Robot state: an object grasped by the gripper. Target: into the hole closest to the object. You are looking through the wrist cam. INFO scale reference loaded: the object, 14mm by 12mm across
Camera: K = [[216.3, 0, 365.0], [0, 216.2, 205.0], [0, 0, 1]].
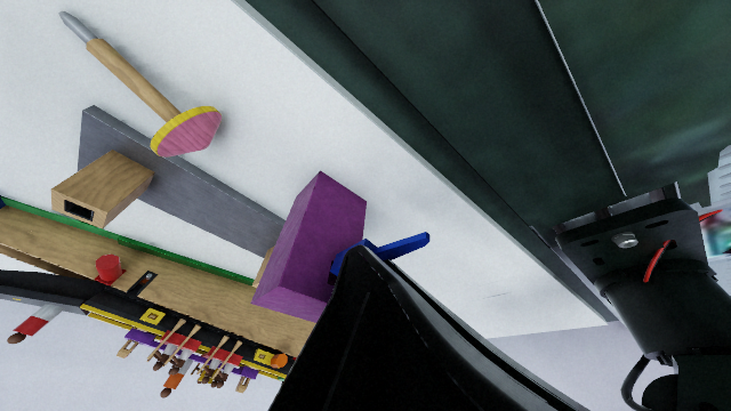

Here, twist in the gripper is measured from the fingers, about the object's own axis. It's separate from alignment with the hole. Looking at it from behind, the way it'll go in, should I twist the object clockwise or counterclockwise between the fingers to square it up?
counterclockwise
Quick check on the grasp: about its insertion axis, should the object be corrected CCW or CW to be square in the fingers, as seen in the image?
CCW
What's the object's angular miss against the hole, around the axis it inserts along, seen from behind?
10 degrees clockwise
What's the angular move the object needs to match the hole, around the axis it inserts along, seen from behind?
10 degrees counterclockwise
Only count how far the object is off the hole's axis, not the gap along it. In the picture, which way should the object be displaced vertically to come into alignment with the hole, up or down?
Down
